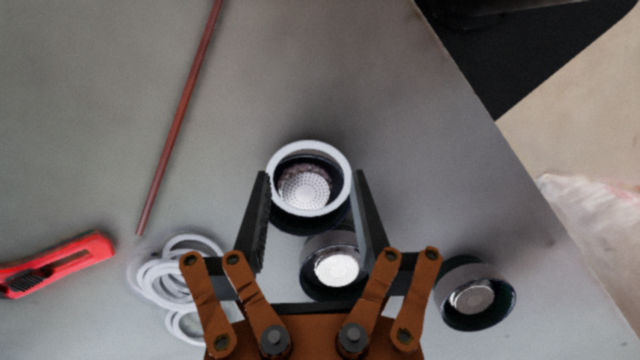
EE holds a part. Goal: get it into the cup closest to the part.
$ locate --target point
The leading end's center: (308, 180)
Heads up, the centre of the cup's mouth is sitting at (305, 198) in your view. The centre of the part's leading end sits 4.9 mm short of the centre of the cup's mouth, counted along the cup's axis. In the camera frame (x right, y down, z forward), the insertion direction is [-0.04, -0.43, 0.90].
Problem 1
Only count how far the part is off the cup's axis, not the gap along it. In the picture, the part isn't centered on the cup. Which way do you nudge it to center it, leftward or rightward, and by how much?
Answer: Leftward, 2.5 mm

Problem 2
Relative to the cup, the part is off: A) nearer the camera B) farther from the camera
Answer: A

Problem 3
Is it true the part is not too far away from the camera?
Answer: Yes

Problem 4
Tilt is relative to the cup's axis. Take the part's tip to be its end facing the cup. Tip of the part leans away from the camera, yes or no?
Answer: No

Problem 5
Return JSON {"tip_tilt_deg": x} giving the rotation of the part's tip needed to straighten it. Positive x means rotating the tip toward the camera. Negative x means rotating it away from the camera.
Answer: {"tip_tilt_deg": -5}

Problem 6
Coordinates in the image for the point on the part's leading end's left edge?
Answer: (265, 180)

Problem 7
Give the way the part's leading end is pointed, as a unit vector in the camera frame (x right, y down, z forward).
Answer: [-0.02, -0.50, 0.87]

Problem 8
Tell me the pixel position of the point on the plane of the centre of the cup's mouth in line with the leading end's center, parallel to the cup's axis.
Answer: (308, 177)
